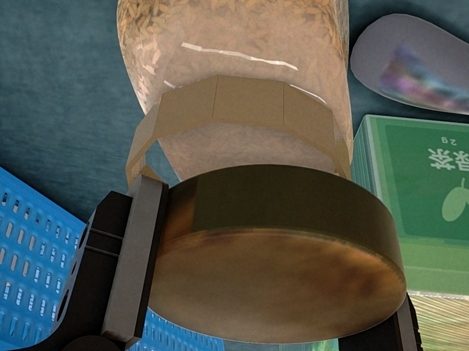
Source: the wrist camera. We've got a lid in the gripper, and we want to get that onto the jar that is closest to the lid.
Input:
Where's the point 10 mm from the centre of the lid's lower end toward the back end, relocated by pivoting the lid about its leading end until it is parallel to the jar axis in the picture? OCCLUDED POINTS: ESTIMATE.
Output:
(266, 273)
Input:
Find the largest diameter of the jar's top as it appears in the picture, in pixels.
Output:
225
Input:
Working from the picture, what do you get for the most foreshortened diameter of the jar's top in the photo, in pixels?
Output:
132
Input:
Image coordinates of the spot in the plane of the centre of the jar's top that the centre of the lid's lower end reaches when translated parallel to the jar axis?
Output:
(268, 217)
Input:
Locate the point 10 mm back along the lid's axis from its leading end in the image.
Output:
(267, 273)
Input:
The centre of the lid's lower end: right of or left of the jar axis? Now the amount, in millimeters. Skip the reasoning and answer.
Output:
8.8 mm right
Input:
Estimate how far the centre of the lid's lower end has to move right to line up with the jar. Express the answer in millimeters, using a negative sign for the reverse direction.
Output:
-8.8
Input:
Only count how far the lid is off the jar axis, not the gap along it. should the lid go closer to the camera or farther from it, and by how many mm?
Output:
closer to the camera, 8.9 mm
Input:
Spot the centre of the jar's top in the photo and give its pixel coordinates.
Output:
(236, 197)
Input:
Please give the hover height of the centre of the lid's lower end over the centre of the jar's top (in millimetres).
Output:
7.0
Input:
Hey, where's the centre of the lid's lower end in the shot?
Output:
(267, 239)
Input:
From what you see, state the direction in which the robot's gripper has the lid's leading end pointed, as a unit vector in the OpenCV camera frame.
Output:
[0.06, -0.79, 0.62]
